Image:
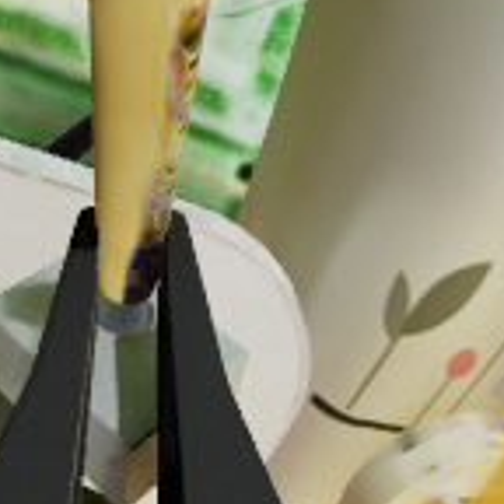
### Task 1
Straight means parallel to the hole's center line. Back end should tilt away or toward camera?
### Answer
away

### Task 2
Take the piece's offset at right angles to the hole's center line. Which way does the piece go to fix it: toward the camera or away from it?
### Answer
Away from the camera, 2.7 mm.

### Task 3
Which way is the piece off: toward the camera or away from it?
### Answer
Toward the camera, 2.7 mm.

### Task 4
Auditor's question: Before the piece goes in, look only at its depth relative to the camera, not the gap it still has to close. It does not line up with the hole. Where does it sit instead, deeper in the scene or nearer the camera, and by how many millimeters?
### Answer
Nearer the camera, 2.7 mm
